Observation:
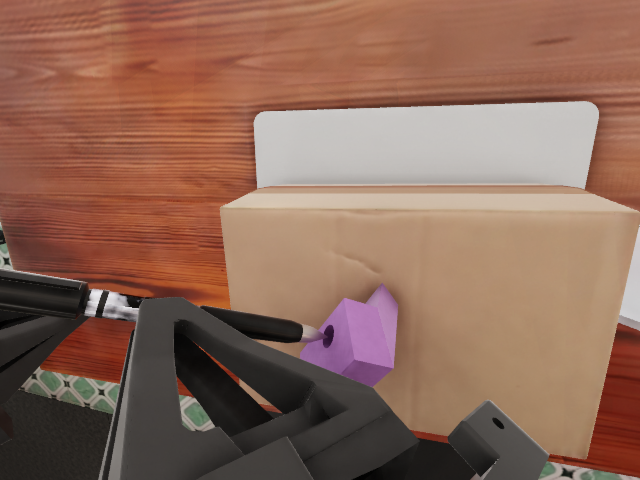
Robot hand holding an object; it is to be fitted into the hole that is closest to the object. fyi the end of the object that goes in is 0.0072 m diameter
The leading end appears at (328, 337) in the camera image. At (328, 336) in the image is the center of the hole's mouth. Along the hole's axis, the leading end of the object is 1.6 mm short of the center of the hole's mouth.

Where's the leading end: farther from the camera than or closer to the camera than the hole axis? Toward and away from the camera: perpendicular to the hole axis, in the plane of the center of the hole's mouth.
closer
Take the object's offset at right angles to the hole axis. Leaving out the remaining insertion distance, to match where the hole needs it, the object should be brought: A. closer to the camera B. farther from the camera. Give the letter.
B
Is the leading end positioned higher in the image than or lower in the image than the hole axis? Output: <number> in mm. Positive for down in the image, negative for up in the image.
0.4
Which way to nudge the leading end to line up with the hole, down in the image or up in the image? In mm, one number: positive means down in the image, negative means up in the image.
-0.4
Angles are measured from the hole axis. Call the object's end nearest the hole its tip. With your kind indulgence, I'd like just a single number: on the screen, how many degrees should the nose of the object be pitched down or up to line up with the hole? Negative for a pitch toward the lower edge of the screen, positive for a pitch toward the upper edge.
-4°
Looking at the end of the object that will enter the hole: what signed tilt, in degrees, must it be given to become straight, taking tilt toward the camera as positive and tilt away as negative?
4°
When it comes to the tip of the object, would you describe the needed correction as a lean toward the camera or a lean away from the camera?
Toward
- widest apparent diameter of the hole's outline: 24 px
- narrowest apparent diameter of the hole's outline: 10 px
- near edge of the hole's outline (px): (333, 337)
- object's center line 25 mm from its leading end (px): (277, 329)
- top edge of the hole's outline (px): (330, 324)
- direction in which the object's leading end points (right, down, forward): [0.87, 0.25, 0.44]
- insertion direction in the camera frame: [0.88, 0.31, 0.35]
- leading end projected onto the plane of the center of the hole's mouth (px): (331, 337)
